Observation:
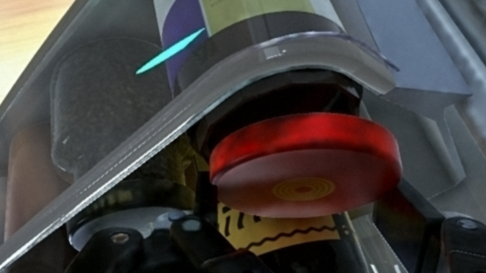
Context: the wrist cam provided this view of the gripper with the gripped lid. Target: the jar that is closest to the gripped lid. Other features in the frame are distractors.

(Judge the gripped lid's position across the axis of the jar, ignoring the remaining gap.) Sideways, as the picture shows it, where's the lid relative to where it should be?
Too far right

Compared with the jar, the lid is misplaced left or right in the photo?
Right

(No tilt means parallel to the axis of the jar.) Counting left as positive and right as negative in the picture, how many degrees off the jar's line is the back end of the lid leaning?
12°

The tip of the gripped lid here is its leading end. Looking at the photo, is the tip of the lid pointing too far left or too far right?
It's pointing too far right.

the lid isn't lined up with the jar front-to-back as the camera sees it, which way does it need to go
forward, toward the camera
